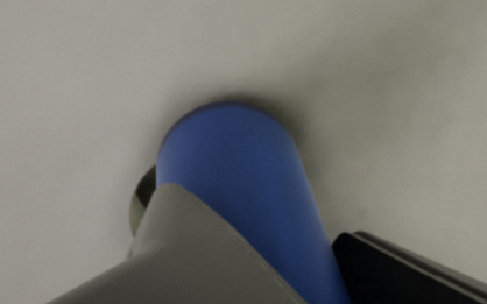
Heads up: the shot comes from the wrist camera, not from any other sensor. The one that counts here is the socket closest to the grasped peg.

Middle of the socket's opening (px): (203, 214)
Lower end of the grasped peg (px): (227, 164)
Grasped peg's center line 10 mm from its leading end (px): (234, 206)
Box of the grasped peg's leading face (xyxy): [156, 99, 297, 225]
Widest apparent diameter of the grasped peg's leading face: 142 px
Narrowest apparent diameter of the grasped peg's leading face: 126 px
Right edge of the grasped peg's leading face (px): (296, 152)
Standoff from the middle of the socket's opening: 0.0020 m
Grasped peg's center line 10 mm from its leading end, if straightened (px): (235, 198)
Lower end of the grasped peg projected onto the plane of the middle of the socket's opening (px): (226, 158)
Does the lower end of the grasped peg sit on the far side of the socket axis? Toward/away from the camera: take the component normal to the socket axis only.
No
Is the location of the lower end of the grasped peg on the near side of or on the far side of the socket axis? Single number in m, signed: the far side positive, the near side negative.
-0.0064
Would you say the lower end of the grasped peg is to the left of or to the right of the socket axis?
Right
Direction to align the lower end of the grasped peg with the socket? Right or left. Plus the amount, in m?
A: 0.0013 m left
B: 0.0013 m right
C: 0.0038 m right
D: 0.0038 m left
D
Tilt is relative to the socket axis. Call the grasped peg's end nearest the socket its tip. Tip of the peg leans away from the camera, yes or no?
No
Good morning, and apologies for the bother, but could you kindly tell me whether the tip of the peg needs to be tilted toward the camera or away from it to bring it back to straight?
Away
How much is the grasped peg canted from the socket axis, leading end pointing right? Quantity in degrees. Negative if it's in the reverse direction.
1.5
